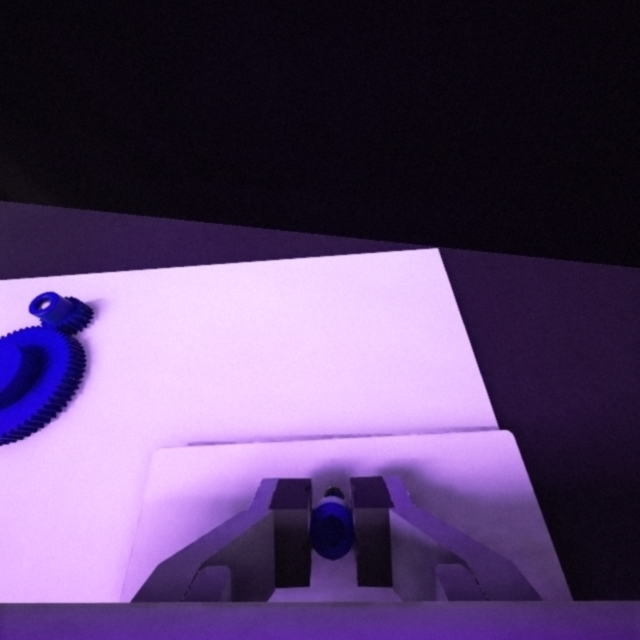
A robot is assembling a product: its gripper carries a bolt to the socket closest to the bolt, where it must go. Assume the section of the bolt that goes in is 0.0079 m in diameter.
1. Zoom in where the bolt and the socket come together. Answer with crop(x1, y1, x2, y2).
crop(260, 470, 360, 570)
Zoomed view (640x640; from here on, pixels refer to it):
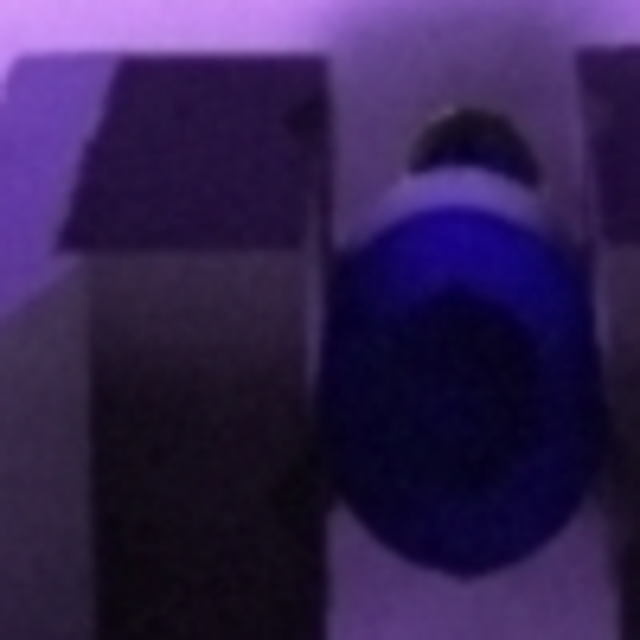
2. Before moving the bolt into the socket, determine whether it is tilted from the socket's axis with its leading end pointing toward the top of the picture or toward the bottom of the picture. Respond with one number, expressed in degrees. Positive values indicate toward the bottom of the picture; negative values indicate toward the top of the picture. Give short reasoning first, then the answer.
Leading end at [471, 217]
20 mm back along its center line: [463, 327]
If it were straight, that would be at [465, 273]
The difference has a component of 53.5 px toward the bottom of the picture
At about 27.11 px/mm, that's 53.5 / 27.11 = 2.0 mm
Its back end leans asin(2.0 / 20) = 6° that way, so its leading end points toward the top of the picture
So: -6
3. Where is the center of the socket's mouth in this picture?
[470, 197]
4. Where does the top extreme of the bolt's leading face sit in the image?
[469, 133]
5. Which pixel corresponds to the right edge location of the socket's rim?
[546, 198]
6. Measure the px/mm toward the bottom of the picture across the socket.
20.3
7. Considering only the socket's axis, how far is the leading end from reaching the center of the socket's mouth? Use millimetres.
Hard to tell from nearly end-on: roughly 0 to 12 mm. A look from the side would settle it.
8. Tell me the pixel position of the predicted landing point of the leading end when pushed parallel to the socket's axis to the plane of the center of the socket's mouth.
[473, 203]
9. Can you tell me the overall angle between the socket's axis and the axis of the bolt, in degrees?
6
